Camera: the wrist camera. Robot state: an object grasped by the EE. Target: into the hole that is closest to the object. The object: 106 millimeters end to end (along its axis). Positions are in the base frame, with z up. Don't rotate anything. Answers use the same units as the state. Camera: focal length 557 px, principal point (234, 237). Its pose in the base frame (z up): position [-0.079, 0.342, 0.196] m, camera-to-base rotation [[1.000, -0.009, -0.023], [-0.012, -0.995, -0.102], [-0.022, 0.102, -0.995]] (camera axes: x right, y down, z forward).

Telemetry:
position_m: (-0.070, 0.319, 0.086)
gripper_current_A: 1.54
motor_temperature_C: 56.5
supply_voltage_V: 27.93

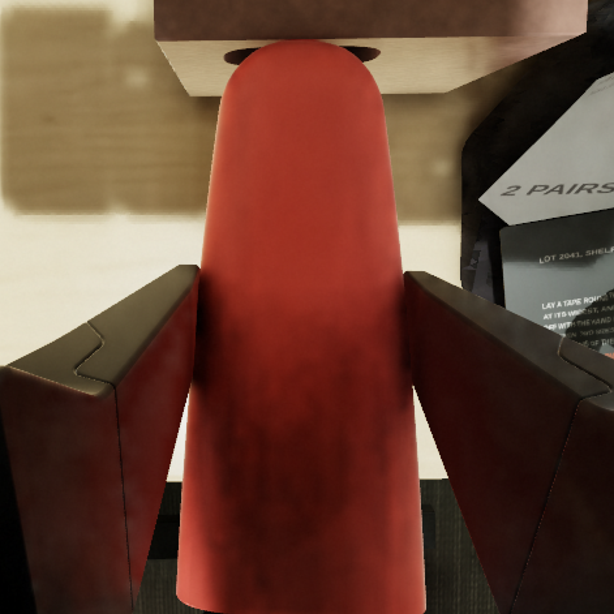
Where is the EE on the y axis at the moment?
0.319
